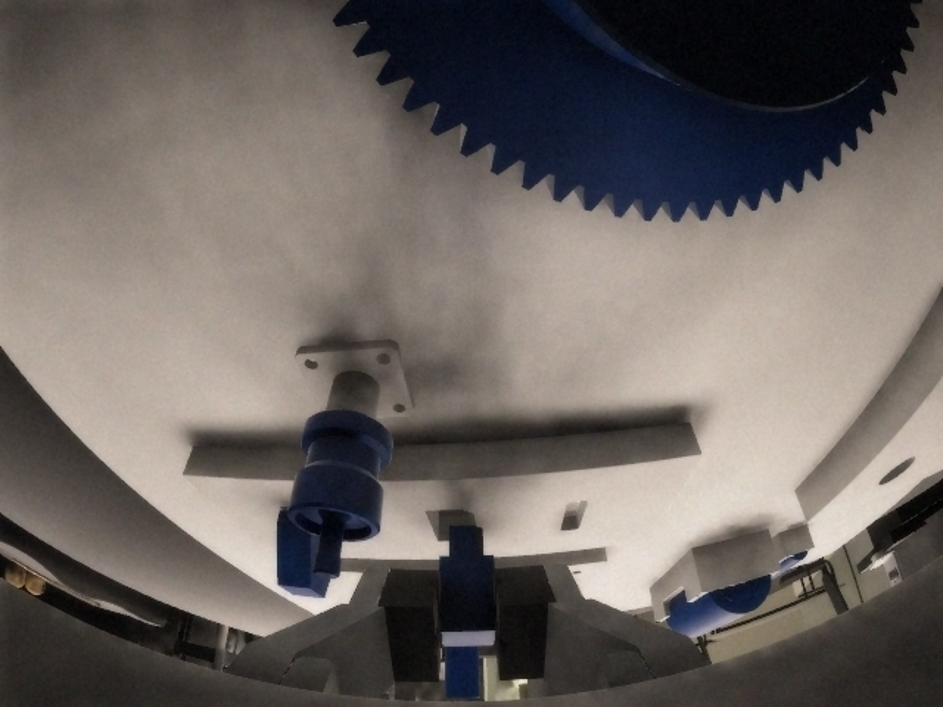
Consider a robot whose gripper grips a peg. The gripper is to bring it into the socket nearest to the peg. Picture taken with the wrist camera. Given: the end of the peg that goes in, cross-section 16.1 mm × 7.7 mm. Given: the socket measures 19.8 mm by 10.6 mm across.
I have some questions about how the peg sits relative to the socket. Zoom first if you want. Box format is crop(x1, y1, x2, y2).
crop(370, 440, 590, 660)
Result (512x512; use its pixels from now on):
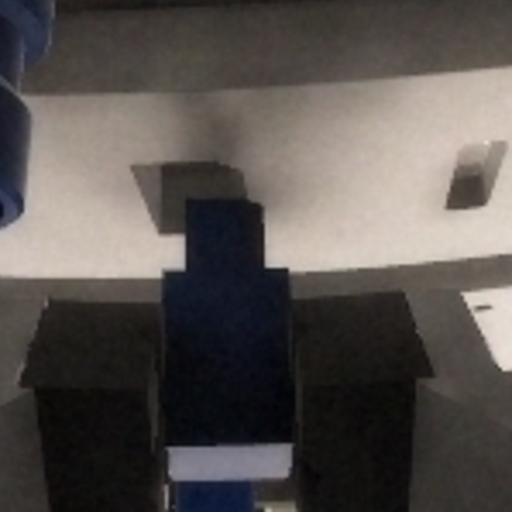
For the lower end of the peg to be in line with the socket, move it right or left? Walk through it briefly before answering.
Leading end at (224, 229), socket at (196, 202)
Gap along the axis ≈ 2.0 mm
Pushed straight in, it lands at (224, 212)
Its miss has a component of 28.5 px right
Scale that way ≈ 9.64 px/mm
Offset = 28.5 / 9.64 = 3.0 mm
Answer: Left
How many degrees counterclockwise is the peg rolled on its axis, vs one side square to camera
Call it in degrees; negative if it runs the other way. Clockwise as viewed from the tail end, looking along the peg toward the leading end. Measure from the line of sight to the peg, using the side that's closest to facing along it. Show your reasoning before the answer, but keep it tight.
Across its leading end, its midline runs from (187, 229) to (261, 228)
Square to the camera, that would run from (187, 229) to (261, 228)
So it's rolled about 0°
Answer: 0
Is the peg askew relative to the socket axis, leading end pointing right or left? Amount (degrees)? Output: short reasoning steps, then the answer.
Leading end at (224, 229)
20 mm back along its center line: (228, 412)
If it were straight, that would be at (227, 413)
The difference has a component of 1.4 px right
At about 10.49 px/mm, that's 1.4 / 10.49 = 0.1 mm
Its tail end leans asin(0.1 / 20) = 0° that way
Answer: 0 degrees
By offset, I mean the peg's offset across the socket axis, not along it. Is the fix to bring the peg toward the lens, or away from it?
Toward the lens, 2.8 mm.
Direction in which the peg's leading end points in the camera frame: [-0.02, -0.68, 0.73]
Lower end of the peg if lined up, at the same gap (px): (196, 219)
